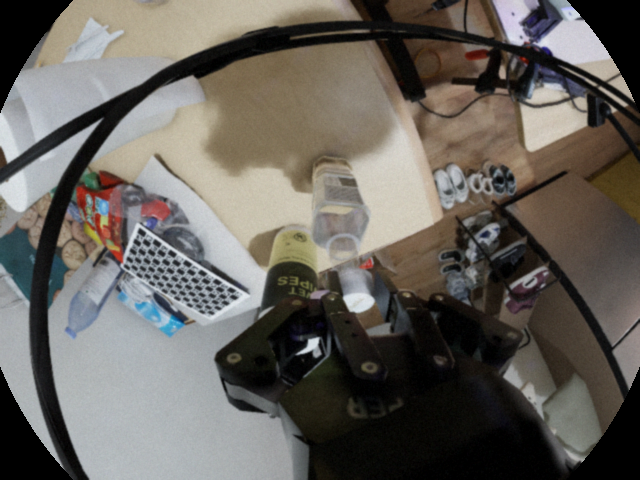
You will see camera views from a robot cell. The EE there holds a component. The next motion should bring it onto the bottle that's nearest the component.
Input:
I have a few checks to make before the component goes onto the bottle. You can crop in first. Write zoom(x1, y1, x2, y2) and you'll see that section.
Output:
zoom(300, 240, 410, 350)
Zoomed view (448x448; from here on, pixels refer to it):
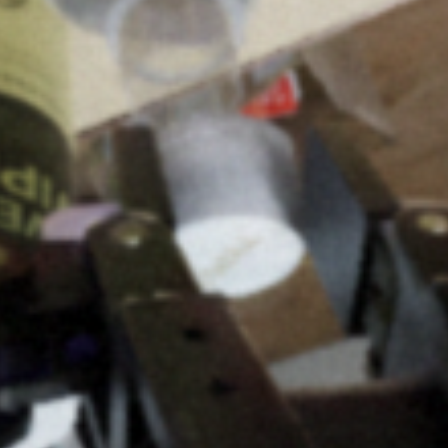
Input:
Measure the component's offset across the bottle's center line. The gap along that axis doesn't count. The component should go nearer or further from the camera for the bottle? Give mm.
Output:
Further, 3.4 mm.
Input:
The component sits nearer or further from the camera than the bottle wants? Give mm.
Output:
Nearer, 3.4 mm.
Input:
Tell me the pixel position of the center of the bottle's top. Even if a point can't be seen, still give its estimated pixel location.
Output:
[184, 90]
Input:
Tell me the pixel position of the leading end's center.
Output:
[210, 165]
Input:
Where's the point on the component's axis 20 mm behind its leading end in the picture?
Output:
[223, 254]
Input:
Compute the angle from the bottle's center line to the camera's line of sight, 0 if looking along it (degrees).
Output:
42 deg
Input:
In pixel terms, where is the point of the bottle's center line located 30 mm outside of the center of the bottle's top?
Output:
[197, 195]
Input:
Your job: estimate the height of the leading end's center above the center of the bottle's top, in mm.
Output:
25.7 mm
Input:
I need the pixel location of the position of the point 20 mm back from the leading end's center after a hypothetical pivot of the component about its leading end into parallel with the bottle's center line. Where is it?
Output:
[221, 246]
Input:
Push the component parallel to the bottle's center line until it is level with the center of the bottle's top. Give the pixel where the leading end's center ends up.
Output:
[196, 76]
